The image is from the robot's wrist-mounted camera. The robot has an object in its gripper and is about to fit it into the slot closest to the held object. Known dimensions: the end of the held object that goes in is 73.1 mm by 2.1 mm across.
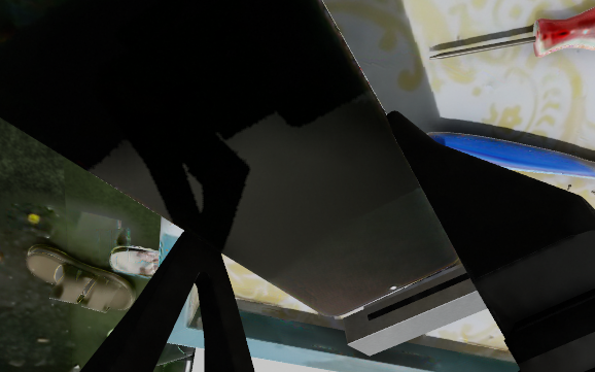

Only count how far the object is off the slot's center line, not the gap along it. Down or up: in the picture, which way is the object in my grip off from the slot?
down
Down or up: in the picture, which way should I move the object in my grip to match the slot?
up
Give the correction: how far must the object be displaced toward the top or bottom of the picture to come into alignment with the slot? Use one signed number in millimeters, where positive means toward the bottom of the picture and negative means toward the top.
-9 mm
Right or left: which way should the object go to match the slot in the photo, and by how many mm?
Right, 6 mm
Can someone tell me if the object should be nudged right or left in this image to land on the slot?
It should be nudged right.
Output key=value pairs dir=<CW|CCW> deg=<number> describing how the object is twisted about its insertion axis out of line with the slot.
dir=CCW deg=2
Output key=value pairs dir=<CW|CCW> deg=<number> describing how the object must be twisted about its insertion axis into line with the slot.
dir=CW deg=2
